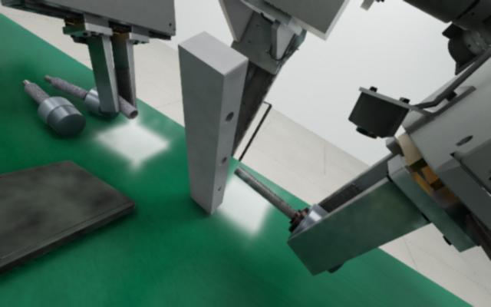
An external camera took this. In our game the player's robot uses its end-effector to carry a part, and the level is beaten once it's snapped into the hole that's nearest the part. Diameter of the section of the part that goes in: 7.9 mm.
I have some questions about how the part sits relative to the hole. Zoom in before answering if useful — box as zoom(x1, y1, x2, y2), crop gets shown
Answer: zoom(190, 110, 290, 210)
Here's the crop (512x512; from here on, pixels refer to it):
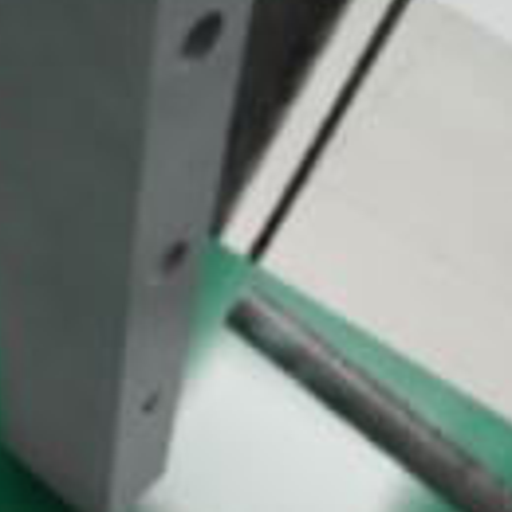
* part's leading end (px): (241, 305)
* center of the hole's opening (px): (168, 263)
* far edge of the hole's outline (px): (175, 268)
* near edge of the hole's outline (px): (162, 258)
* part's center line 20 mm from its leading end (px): (347, 390)
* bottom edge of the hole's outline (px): (151, 285)
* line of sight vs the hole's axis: 72°
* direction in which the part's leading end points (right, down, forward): [-0.76, -0.59, 0.27]
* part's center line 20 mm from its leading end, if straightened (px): (348, 388)
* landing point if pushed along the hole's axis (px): (165, 246)
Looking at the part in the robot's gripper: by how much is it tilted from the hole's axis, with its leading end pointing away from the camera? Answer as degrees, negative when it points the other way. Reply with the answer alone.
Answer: +1
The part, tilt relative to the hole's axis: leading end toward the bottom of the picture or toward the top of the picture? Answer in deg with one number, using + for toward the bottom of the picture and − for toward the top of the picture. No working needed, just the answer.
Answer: -1
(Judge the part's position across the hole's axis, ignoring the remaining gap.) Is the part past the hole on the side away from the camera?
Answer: No
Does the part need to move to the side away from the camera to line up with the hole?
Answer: Yes
